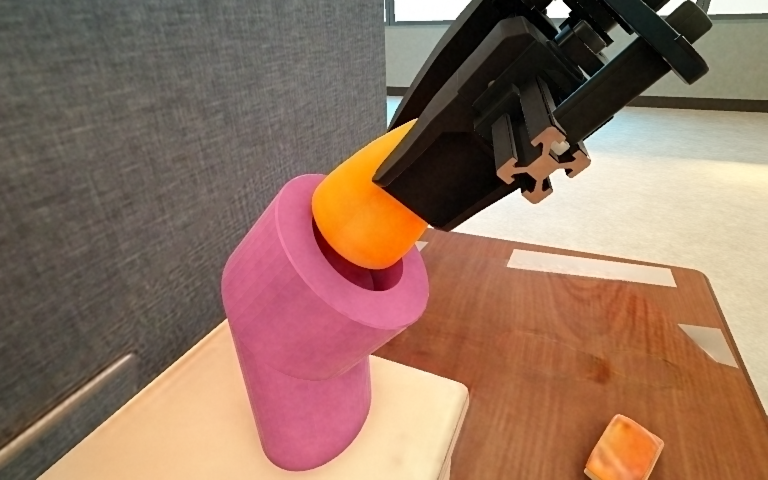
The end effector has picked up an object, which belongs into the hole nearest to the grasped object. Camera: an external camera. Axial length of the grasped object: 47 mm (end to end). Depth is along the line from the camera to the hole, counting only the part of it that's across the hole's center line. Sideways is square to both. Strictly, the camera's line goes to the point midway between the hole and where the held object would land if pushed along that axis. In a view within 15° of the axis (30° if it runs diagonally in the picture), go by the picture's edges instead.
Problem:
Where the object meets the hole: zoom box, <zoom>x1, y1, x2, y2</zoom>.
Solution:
<zoom>270, 150, 450, 330</zoom>
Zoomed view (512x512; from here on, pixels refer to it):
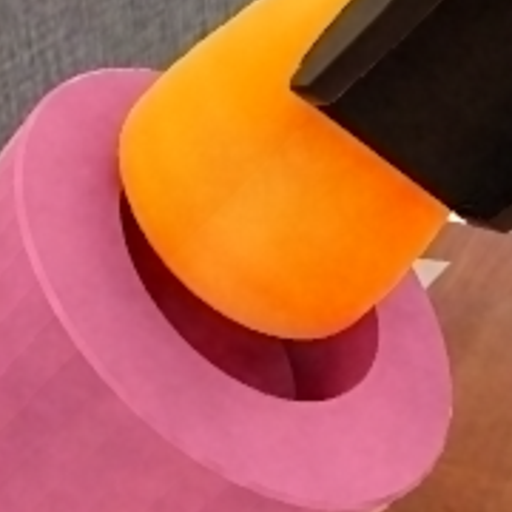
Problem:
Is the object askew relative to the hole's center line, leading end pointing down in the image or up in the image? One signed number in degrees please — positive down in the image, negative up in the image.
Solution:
0
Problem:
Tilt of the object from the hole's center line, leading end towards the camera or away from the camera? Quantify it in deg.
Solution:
Away, 3 degrees
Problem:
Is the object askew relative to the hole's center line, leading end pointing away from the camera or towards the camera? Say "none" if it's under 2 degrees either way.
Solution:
Away
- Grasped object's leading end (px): (251, 213)
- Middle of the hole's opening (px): (257, 267)
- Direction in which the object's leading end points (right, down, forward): [-0.60, 0.55, 0.58]
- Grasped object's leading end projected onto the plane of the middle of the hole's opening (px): (234, 231)
